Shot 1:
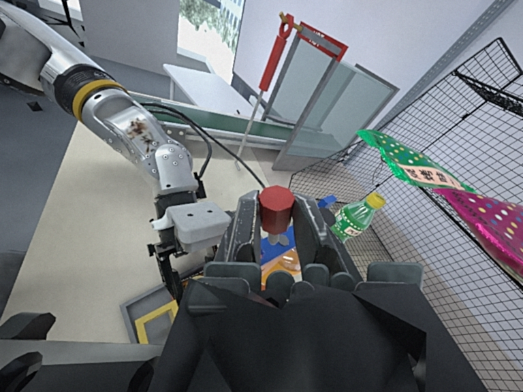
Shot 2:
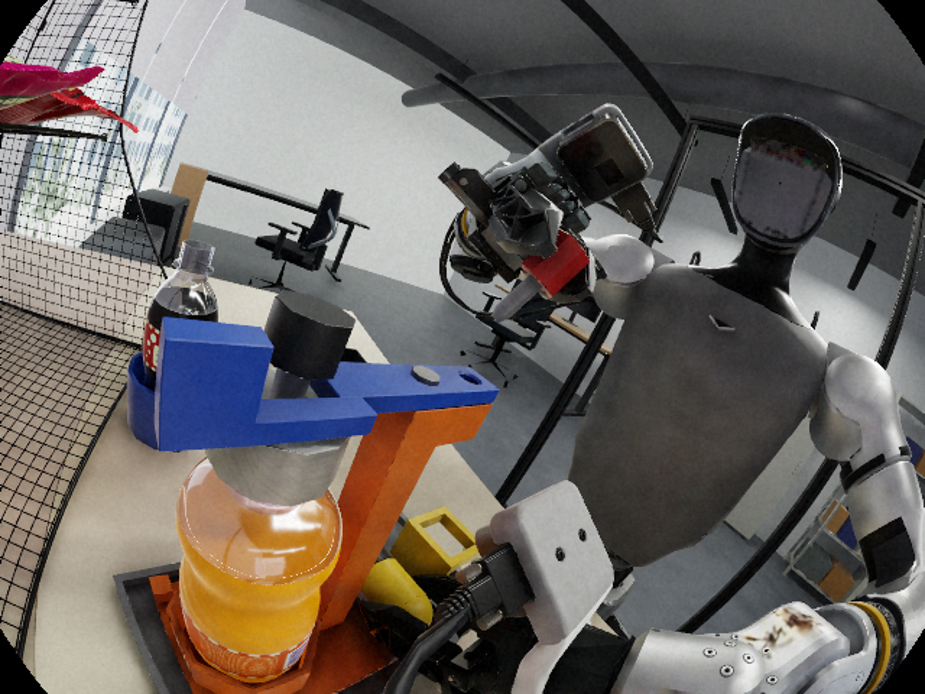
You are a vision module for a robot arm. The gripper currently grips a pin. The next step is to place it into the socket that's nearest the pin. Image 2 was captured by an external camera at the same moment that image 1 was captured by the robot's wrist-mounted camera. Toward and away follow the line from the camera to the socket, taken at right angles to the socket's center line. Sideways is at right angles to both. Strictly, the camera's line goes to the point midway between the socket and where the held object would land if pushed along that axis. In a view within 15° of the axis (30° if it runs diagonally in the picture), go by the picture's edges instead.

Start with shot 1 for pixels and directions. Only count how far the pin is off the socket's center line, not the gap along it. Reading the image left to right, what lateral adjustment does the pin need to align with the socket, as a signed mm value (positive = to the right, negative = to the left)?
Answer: -2 mm
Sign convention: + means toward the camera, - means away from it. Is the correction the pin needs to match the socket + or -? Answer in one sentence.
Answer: The correction is -.
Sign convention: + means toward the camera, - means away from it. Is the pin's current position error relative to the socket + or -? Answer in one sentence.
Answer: The error is +.
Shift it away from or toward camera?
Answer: Away
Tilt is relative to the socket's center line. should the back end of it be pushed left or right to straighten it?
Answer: right
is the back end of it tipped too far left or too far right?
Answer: left
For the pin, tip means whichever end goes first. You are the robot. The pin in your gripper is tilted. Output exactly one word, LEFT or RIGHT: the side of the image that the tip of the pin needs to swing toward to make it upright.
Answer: LEFT
